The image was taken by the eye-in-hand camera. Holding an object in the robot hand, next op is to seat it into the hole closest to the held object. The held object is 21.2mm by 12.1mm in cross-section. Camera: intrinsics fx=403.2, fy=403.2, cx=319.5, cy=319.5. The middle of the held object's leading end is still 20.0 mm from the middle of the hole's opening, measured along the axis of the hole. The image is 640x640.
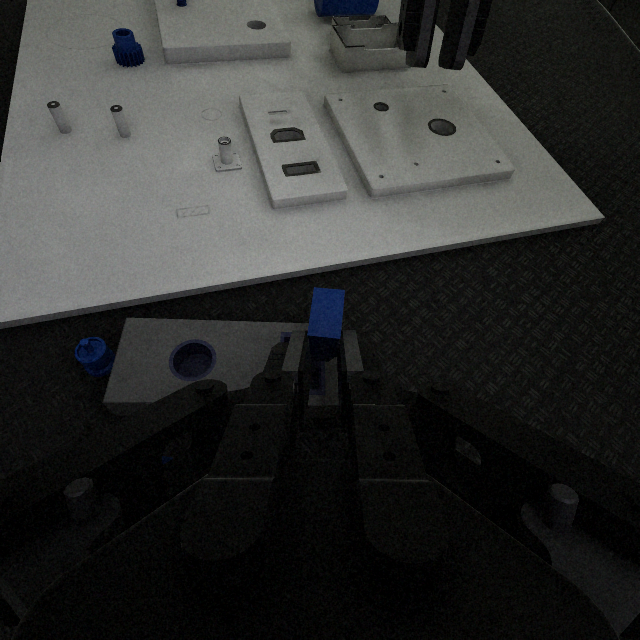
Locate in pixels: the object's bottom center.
[326, 343]

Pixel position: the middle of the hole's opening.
[302, 362]

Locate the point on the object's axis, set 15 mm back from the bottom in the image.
[326, 327]

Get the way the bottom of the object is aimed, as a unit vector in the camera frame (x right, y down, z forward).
[0.01, 0.48, 0.88]

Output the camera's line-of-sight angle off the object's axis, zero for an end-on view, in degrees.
25 deg

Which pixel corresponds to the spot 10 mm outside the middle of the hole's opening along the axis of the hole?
[303, 352]

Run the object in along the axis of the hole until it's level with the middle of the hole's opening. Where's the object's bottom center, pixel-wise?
[322, 363]

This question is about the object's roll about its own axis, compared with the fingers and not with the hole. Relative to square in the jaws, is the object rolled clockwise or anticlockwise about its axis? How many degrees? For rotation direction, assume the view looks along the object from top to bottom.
Clockwise, 6 deg

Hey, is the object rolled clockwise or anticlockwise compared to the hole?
Clockwise

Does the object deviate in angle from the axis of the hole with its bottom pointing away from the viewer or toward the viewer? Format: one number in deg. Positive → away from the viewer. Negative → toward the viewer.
4

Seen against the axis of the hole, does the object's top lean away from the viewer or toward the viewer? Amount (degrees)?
Toward, 4 deg

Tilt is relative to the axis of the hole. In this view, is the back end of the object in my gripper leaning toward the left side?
Yes

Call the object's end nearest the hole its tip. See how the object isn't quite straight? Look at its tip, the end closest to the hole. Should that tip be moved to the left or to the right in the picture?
Left
